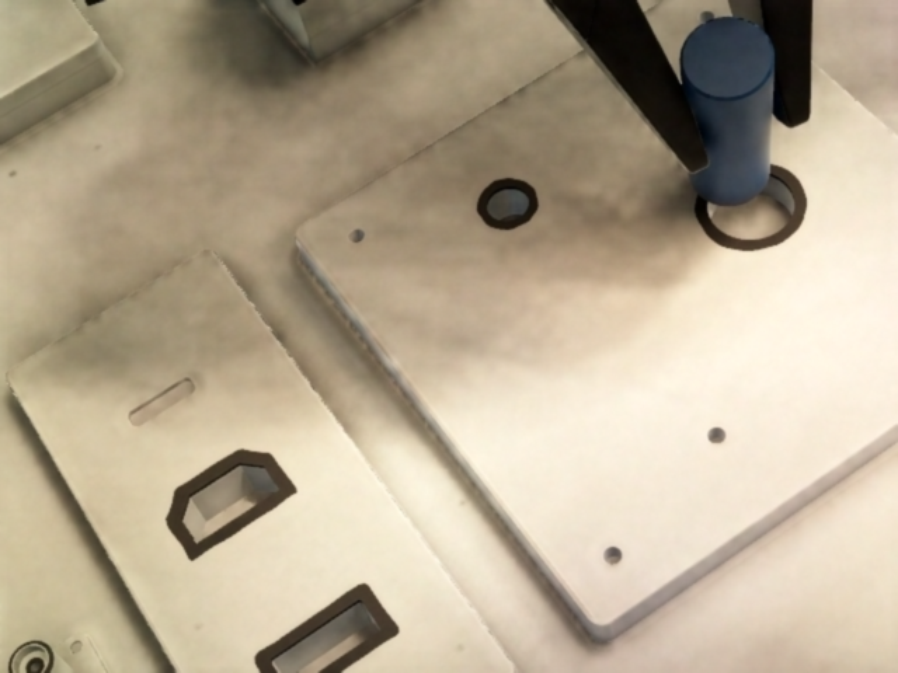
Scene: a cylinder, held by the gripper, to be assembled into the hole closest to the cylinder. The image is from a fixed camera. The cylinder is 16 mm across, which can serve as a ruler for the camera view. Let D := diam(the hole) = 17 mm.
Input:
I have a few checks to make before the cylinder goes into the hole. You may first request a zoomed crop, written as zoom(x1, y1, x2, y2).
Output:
zoom(548, 0, 898, 350)
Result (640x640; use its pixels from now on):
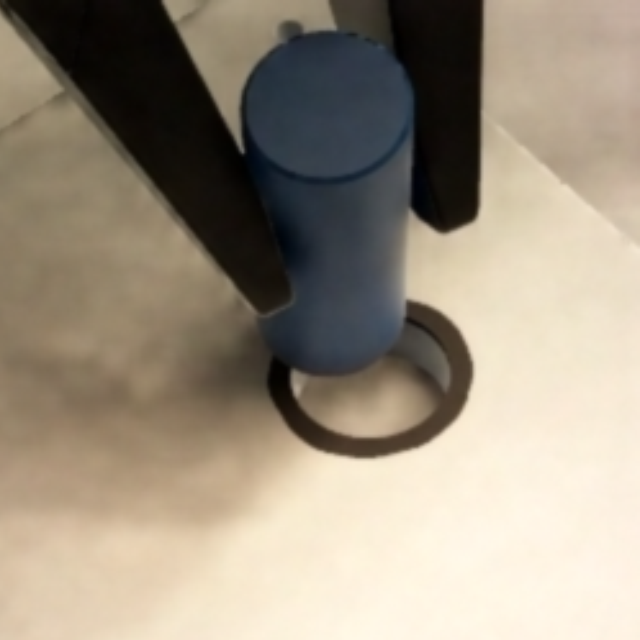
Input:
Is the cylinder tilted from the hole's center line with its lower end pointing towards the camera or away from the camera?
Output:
away
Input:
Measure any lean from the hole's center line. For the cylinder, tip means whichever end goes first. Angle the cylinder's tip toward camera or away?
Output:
toward
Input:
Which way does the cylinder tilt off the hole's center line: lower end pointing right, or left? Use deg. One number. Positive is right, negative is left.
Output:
-1
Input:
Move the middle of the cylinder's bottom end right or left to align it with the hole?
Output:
right
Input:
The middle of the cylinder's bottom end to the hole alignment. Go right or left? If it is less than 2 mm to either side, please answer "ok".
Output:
right
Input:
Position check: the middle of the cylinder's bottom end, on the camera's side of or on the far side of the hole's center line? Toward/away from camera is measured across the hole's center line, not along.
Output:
far side
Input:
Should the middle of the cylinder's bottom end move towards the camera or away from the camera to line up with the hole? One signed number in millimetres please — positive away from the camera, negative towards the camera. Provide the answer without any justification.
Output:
-5.6
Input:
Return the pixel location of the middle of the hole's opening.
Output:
(370, 373)
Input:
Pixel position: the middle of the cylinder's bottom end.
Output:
(330, 310)
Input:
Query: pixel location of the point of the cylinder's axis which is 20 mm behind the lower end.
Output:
(328, 234)
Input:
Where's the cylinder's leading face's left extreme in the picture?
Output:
(255, 314)
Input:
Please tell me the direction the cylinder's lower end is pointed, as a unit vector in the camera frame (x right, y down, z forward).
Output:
[0.17, 0.30, 0.94]
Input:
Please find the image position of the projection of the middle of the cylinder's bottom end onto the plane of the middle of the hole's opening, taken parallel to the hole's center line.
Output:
(331, 334)
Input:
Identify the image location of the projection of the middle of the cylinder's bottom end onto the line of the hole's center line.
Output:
(369, 349)
